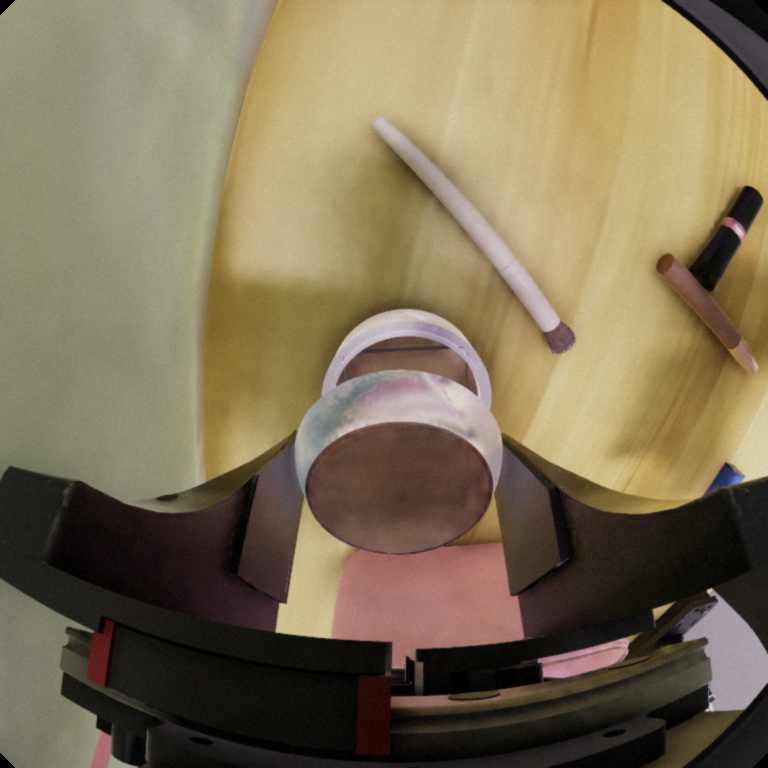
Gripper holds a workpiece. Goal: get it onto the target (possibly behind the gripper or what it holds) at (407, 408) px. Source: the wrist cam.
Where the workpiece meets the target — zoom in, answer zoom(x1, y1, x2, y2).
zoom(240, 240, 580, 580)
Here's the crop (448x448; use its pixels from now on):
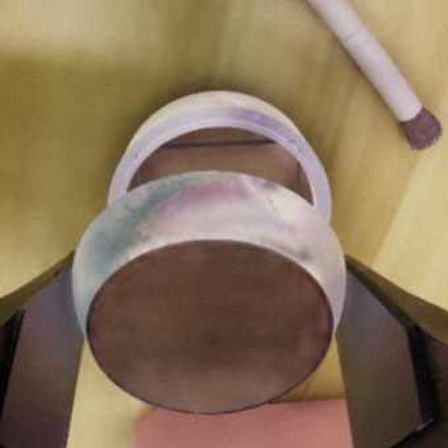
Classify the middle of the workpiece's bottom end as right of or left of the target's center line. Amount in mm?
left, 4.1 mm
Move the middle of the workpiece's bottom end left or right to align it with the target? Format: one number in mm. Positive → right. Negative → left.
+4.1
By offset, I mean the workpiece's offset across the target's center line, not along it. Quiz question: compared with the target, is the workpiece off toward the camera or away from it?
Away from it
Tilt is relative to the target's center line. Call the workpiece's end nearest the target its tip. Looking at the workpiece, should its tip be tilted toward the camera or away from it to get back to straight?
away
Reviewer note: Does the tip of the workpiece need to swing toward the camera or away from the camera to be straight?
The tip needs to swing 3° away from the camera.
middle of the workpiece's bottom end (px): (209, 297)
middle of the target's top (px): (220, 222)
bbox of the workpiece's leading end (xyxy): [72, 171, 346, 384]
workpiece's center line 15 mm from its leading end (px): (209, 335)
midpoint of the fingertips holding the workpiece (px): (208, 252)
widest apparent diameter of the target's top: 206 px
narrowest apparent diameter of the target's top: 182 px
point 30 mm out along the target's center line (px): (223, 273)
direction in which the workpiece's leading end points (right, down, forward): [0.02, -0.47, 0.88]
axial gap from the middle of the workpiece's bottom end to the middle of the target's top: 34.1 mm
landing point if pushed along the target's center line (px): (208, 235)
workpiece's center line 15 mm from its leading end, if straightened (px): (209, 333)
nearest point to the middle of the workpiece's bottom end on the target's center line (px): (223, 282)
